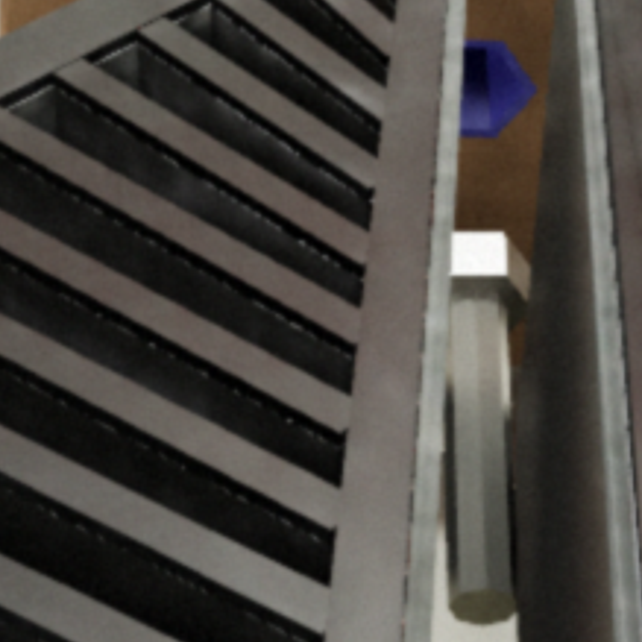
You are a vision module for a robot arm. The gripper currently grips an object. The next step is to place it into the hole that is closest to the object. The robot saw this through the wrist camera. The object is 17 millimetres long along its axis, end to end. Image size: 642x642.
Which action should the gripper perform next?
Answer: It's lined up and straight, so guide it straight in.
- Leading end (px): (471, 266)
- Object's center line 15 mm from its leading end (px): (482, 562)
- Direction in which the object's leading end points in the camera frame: [0.00, -0.77, 0.64]
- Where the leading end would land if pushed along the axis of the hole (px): (465, 89)
